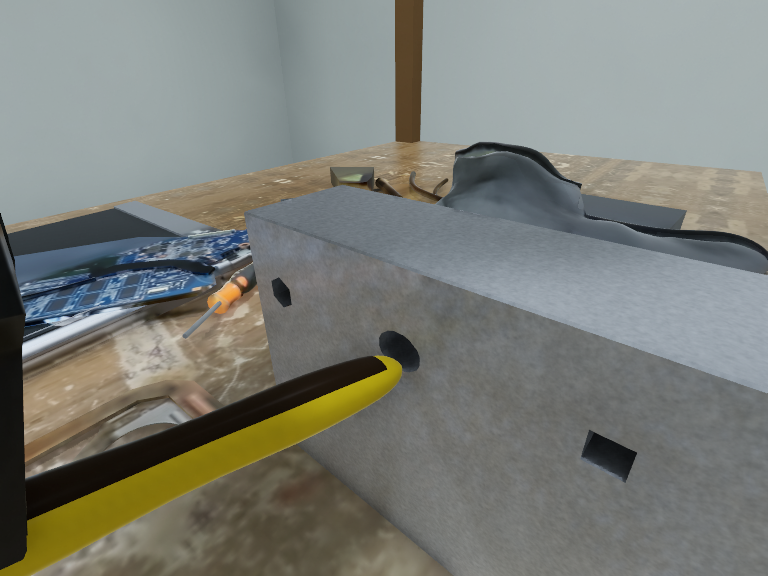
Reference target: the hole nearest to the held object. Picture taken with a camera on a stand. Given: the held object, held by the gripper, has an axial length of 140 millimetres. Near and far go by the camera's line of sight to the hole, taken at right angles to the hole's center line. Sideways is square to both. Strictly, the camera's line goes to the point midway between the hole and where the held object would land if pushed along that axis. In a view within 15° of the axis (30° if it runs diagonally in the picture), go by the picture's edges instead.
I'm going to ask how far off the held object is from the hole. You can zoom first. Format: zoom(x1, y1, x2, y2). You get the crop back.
zoom(220, 290, 460, 530)
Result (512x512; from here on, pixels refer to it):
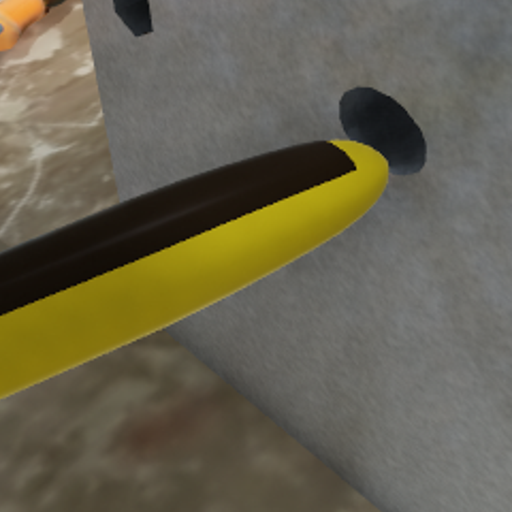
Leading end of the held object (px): (375, 161)
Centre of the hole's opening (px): (381, 131)
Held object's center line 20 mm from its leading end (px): (214, 231)
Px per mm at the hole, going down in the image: 9.3
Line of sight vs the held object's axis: 50 deg
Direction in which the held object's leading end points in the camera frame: [0.73, -0.18, 0.66]
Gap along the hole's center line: 4.5 mm
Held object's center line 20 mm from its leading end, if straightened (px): (230, 273)
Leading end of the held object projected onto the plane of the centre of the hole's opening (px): (402, 141)
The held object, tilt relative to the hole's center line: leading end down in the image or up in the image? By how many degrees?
11 deg down
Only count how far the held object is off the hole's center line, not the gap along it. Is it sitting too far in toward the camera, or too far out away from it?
Too far in toward the camera
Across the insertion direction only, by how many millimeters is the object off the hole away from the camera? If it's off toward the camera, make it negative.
-2.0 mm
